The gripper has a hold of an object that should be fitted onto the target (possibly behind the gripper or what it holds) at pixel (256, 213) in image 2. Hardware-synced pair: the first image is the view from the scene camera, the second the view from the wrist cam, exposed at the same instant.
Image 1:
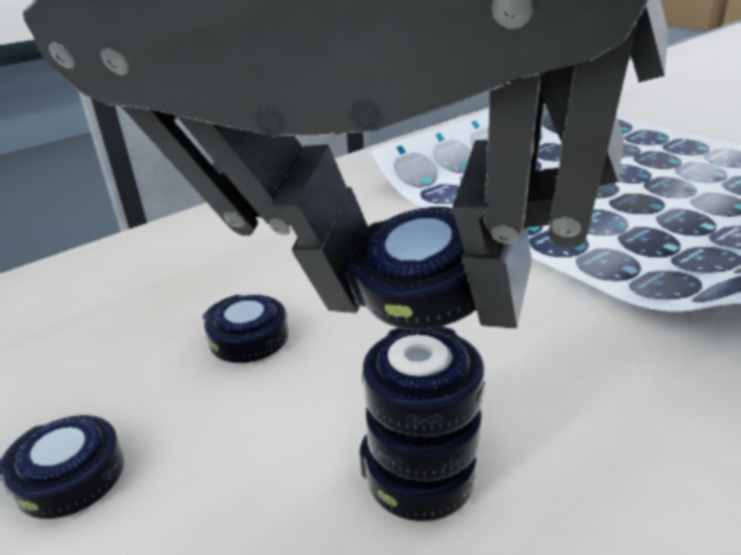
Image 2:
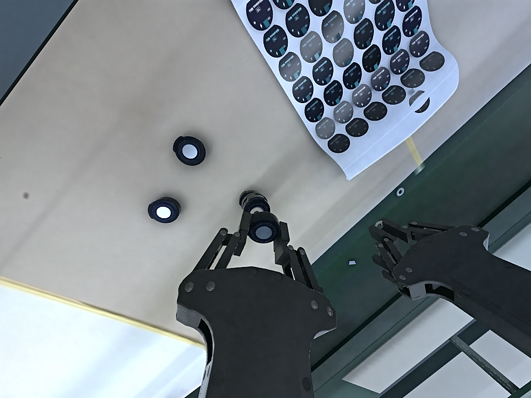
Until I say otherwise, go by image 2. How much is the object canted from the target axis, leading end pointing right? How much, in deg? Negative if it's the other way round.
13
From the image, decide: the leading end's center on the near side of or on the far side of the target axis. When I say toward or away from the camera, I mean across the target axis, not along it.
Far side
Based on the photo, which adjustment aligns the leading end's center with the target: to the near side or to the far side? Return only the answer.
Near side
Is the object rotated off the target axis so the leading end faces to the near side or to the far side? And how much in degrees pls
5 deg to the near side
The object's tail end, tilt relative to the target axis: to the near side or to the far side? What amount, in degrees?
5 deg to the far side
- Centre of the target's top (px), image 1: (417, 351)
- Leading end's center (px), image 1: (425, 282)
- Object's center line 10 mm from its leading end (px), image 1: (416, 246)
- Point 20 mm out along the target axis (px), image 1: (416, 280)
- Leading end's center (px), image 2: (262, 224)
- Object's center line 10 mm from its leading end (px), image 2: (262, 231)
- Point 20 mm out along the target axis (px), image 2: (260, 222)
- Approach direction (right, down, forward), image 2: [-0.22, -0.32, 0.92]
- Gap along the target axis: 20.4 mm
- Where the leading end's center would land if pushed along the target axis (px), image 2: (258, 215)
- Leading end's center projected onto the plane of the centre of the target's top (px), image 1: (426, 355)
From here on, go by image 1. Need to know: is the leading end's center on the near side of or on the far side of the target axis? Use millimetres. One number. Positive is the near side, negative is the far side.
1.4
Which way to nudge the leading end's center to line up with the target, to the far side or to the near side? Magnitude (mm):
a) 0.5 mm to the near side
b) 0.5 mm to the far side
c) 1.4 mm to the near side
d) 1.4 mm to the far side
d
